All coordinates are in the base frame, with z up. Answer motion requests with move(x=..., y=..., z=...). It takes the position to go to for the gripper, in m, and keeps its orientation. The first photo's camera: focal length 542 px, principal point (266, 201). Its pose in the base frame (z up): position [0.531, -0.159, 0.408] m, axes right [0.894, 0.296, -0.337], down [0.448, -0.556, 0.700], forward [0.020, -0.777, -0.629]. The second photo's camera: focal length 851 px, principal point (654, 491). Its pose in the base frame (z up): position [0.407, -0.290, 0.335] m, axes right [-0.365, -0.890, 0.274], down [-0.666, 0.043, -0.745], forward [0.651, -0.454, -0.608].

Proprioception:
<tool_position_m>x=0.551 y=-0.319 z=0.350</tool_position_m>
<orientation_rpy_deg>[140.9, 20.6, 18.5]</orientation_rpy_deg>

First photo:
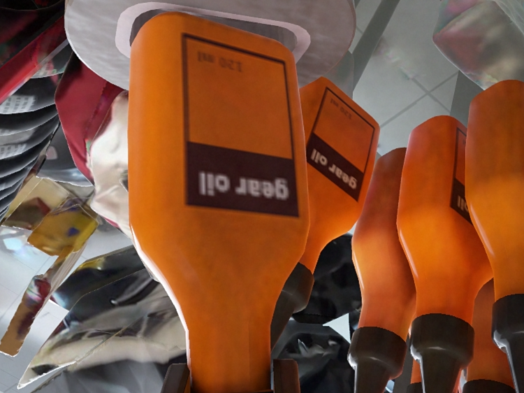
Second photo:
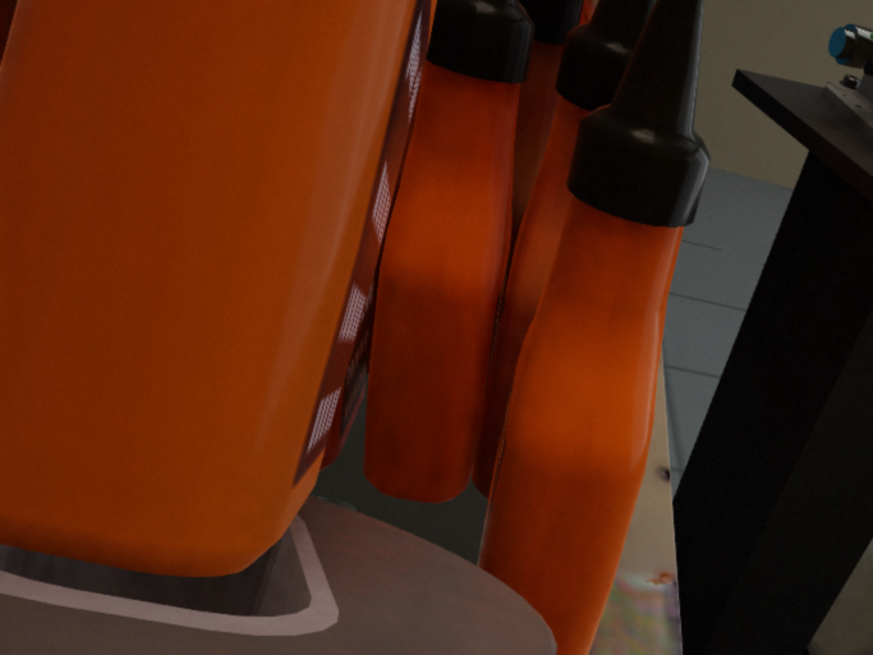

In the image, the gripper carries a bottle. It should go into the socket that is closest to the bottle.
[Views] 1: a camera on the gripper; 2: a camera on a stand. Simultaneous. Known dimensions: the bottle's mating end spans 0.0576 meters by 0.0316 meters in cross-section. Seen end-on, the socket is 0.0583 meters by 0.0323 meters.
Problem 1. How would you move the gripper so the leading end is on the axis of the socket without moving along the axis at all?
move(x=0.551, y=-0.320, z=0.350)

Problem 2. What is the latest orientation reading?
[140.9, 20.6, 18.5]
